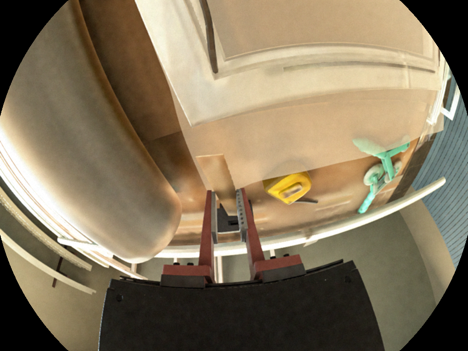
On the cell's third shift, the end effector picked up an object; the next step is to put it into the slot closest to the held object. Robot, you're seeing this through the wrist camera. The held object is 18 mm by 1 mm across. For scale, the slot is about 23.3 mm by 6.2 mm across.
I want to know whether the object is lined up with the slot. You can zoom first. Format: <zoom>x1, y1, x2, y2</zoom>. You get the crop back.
<zoom>190, 160, 290, 260</zoom>
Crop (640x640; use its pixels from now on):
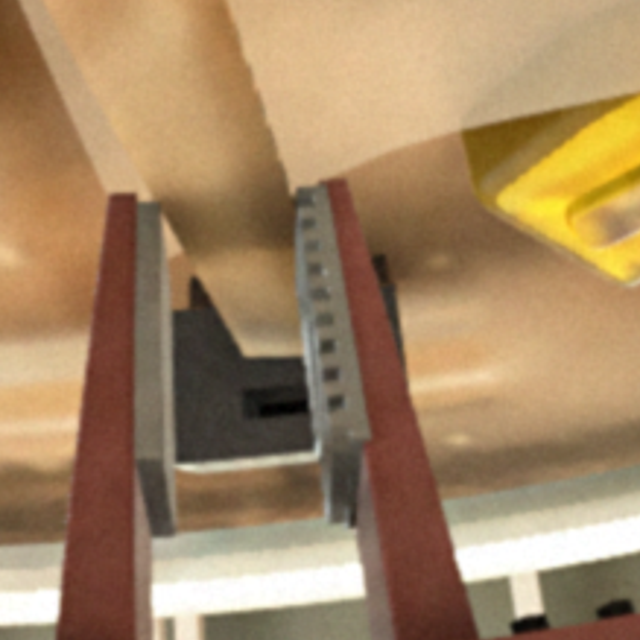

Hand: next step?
Tilt the object's tail end 4 degrees right and 12 degrees toward the bottom of the picture, pivoting on its leading end. Turn it 7 degrees counterclockwise, as seen from its tail end. Move the object 5.2 mm toward the bottom of the picture. Then guide it straight in.

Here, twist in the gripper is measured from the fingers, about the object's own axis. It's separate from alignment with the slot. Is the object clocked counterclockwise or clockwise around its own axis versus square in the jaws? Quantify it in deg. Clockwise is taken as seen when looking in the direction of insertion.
Clockwise, 7 degrees

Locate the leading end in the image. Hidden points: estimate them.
(295, 352)

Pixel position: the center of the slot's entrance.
(299, 398)

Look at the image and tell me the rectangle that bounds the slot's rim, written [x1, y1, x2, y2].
[240, 376, 357, 420]

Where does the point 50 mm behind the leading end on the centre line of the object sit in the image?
(237, 227)

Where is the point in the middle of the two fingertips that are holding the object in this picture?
(231, 241)

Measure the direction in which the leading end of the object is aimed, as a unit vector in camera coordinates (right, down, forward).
[0.17, 0.55, 0.82]

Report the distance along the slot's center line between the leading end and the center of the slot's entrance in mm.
Hard to tell when looking along the axis: probably 21 to 44 mm. A look from the side would settle it.

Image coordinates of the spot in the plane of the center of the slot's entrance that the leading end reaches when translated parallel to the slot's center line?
(306, 373)
